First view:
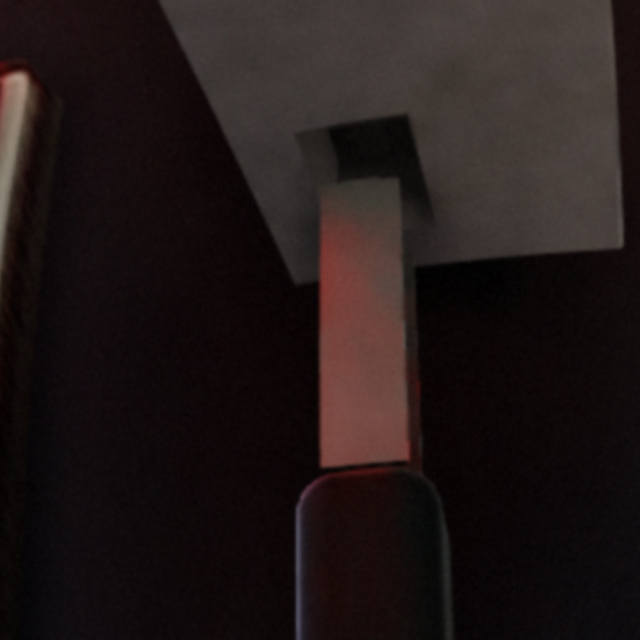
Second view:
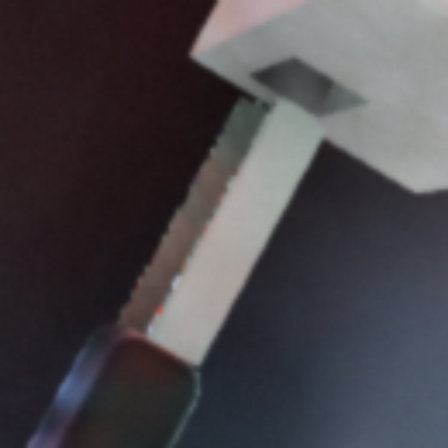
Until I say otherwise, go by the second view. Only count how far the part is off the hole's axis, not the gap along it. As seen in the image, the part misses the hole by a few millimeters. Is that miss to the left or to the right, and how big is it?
To the left, 1 mm

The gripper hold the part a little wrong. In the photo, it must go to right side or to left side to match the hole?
Right side

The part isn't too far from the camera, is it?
Yes, it is.

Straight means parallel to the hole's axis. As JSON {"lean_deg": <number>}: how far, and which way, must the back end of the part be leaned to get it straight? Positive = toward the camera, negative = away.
{"lean_deg": 6}

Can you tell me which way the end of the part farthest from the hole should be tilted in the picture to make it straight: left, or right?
Right
